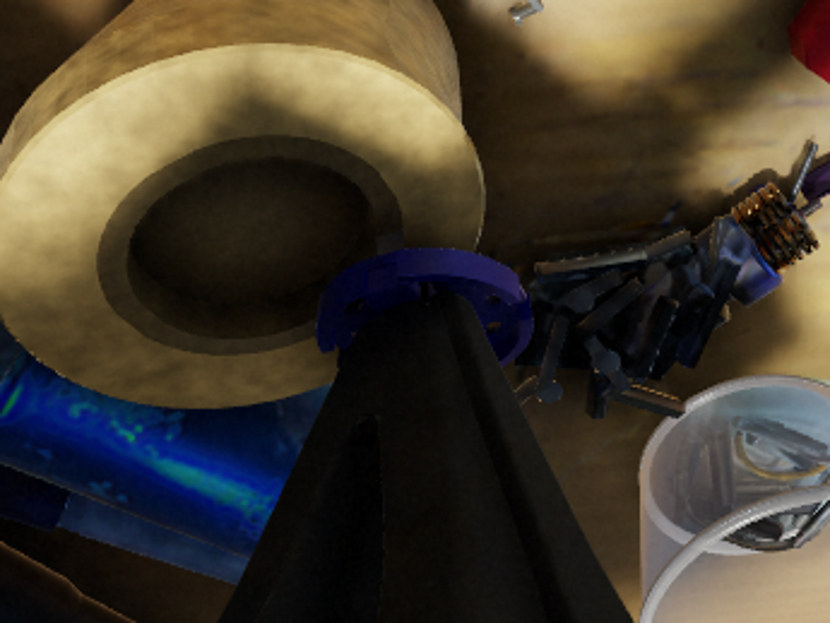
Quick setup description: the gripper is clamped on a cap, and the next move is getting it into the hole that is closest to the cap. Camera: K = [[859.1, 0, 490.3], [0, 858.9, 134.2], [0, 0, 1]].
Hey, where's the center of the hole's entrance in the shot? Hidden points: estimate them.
(259, 254)
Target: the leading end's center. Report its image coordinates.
(424, 277)
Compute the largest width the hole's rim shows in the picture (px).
256 px
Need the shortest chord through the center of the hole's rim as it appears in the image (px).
177 px
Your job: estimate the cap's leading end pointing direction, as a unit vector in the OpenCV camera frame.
[-0.07, -0.72, 0.69]
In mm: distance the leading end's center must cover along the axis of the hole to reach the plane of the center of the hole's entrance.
2 mm
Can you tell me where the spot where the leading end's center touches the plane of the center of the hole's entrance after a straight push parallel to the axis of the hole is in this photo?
(420, 269)
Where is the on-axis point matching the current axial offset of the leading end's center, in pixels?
(260, 264)
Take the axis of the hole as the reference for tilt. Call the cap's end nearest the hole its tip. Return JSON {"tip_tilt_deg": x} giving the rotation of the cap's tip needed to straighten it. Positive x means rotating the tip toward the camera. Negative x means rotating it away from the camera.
{"tip_tilt_deg": -7}
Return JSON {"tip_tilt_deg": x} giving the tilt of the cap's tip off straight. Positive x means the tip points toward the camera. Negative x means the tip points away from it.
{"tip_tilt_deg": 7}
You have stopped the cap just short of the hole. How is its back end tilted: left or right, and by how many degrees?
Left, 15°
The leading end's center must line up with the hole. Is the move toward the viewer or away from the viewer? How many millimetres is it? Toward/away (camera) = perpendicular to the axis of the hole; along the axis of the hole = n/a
toward, 11 mm
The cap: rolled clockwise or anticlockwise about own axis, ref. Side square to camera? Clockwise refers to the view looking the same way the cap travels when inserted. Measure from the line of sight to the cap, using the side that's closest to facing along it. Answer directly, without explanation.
anticlockwise
